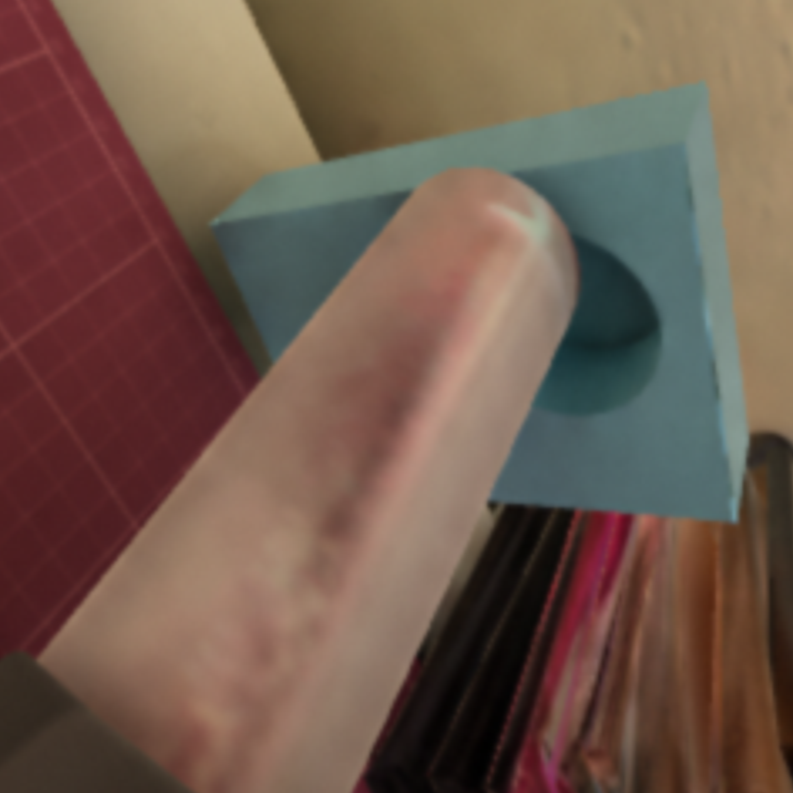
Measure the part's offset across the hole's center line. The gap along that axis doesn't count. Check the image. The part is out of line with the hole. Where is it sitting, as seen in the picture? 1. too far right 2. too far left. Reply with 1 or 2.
2
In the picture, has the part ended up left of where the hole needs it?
Yes
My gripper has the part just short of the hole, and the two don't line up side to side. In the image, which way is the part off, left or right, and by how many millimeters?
Left, 19 mm
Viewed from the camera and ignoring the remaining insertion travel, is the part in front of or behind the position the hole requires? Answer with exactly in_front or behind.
in_front
